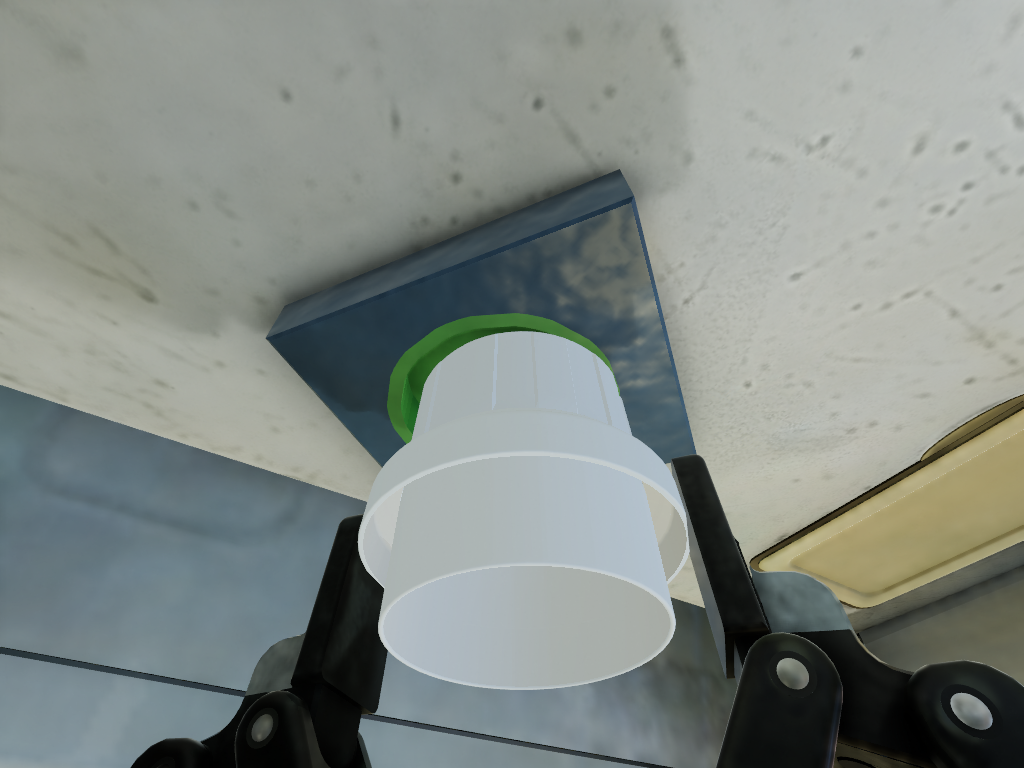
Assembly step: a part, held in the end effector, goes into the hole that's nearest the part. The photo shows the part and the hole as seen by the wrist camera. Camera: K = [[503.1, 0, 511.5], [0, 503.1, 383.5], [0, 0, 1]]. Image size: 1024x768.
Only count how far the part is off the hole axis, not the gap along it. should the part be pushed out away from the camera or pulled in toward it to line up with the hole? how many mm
pushed out away from the camera, 3.1 mm

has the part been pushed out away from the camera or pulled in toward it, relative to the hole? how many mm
pulled in toward the camera, 3.1 mm

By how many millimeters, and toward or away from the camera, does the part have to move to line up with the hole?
3.1 mm away from the camera.

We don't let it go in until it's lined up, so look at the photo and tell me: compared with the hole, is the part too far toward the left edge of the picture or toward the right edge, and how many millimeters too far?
Toward the right edge, 5.0 mm

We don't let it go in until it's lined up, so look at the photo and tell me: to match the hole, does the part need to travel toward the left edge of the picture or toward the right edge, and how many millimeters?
Toward the left edge, 5.0 mm
